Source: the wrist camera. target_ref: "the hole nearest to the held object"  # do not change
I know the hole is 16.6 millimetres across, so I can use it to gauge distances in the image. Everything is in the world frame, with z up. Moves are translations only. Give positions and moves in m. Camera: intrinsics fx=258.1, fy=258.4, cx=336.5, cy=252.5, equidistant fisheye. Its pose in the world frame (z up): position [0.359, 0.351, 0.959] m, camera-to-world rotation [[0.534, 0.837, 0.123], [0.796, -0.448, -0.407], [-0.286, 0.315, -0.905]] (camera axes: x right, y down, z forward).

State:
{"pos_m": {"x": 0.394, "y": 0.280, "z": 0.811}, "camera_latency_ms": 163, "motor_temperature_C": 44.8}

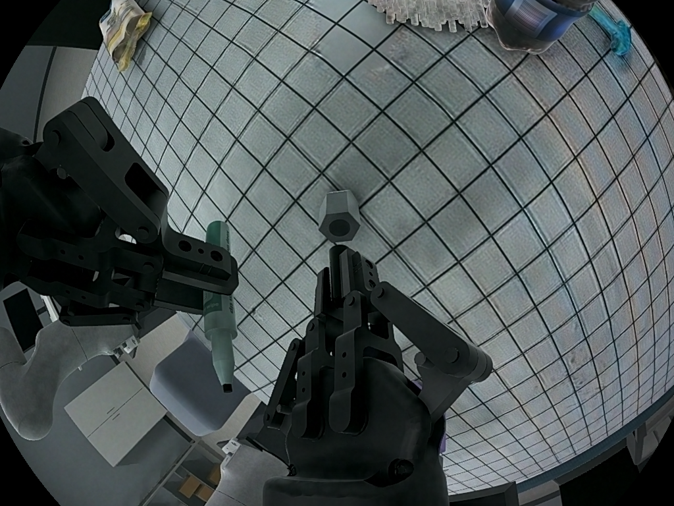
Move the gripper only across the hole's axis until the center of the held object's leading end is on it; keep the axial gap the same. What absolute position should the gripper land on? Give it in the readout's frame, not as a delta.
{"x": 0.393, "y": 0.282, "z": 0.812}
